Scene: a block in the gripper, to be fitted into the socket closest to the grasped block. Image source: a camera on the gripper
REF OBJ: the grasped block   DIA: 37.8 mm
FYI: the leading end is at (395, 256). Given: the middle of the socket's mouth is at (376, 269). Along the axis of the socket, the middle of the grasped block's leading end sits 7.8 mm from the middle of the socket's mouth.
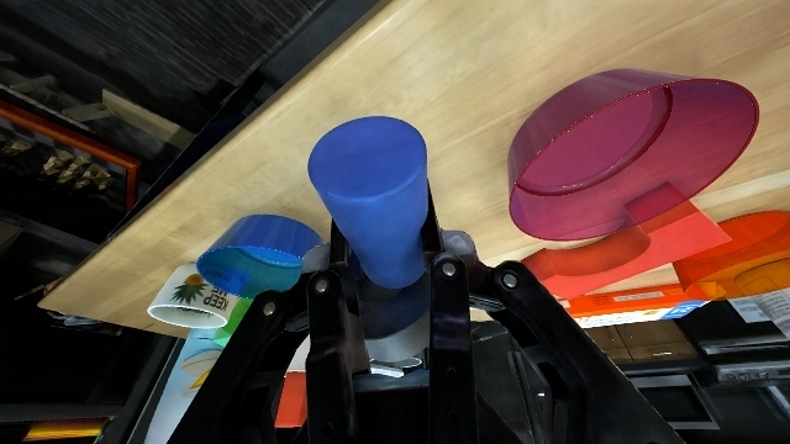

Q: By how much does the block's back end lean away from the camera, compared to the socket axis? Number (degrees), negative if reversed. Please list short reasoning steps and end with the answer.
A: If it were straight, the block would be seen about 33° from end-on
It's seen about 26° from end-on
Its back end leans 33 - 26 = 7° toward the camera, so its leading end points away from the camera
Final answer: -7
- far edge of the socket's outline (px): (367, 244)
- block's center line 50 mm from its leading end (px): (380, 203)
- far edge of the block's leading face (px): (384, 229)
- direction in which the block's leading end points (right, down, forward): [0.12, 0.54, 0.84]
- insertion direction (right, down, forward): [0.16, 0.63, 0.76]
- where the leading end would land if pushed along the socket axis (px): (397, 263)
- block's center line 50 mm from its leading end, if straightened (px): (376, 192)
